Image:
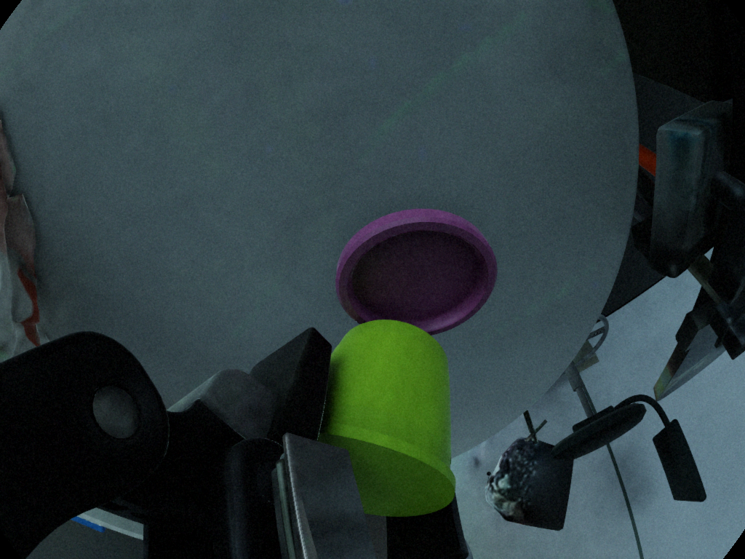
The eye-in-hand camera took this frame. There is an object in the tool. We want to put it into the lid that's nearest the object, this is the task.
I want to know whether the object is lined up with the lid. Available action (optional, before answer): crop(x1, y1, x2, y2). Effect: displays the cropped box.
crop(120, 109, 570, 559)
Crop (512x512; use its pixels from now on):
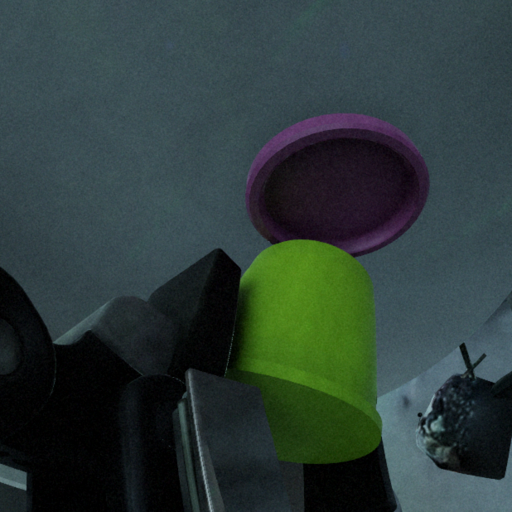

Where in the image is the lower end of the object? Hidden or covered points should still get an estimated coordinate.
[311, 286]

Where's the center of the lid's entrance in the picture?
[342, 204]

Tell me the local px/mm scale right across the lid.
3.8

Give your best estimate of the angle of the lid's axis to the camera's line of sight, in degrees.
45.0 degrees

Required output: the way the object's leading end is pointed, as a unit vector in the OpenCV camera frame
[0.20, -0.47, 0.86]

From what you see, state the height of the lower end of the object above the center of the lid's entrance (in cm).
0.80 cm

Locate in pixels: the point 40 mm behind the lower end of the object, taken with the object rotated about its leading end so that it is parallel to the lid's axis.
[329, 419]

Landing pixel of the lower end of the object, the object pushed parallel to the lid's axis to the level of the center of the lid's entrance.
[308, 265]

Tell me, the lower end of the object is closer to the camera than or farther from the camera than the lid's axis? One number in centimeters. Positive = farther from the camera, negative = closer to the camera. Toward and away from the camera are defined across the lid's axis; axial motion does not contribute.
2.33

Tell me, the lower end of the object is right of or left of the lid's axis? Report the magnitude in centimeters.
Left, 1.28 cm

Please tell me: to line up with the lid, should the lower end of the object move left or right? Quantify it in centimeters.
Right, 1.28 cm

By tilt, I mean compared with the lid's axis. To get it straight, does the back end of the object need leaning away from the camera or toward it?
Away from the camera

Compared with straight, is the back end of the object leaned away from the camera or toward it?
Toward the camera

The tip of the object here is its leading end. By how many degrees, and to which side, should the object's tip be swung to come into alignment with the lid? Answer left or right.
13.0 degrees, left

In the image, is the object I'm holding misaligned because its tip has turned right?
Yes
